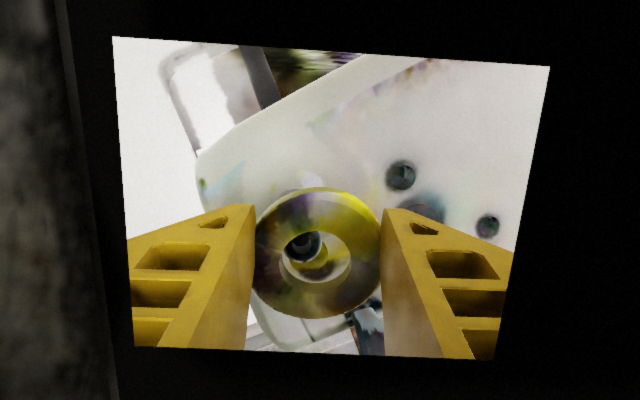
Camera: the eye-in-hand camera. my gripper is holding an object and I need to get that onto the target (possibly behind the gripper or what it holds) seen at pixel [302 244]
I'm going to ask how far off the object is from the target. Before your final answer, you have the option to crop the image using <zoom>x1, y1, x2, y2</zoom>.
<zoom>200, 140, 450, 390</zoom>
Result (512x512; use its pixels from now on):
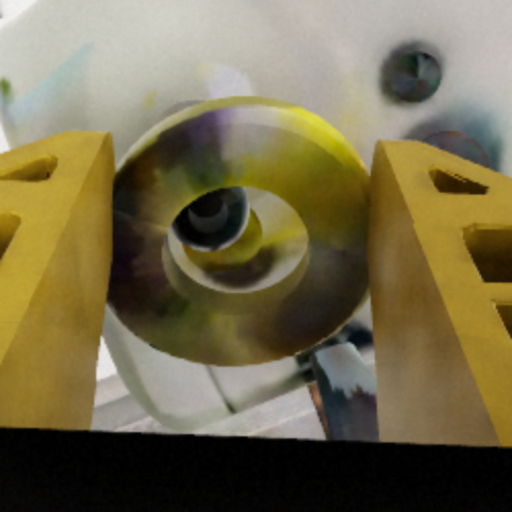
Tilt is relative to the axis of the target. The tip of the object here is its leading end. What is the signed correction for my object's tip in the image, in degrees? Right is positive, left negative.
-9.2°
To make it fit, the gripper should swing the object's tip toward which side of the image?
Left
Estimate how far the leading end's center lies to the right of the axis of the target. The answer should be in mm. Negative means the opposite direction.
2.6
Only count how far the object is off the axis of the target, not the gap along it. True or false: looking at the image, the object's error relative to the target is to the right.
True
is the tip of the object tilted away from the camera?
no
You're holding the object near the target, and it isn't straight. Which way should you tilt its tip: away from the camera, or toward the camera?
away
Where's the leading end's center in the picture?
(235, 229)
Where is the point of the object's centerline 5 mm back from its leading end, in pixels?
(234, 250)
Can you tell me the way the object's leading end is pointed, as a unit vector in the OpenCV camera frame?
[0.01, -0.39, 0.92]
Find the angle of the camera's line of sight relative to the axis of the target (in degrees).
20.3 degrees
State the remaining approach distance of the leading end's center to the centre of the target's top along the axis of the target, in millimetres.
7.6 mm
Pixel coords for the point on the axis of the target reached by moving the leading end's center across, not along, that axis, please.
(214, 233)
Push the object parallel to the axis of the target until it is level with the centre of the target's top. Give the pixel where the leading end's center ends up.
(229, 209)
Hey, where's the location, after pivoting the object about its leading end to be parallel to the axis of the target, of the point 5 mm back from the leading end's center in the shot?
(239, 244)
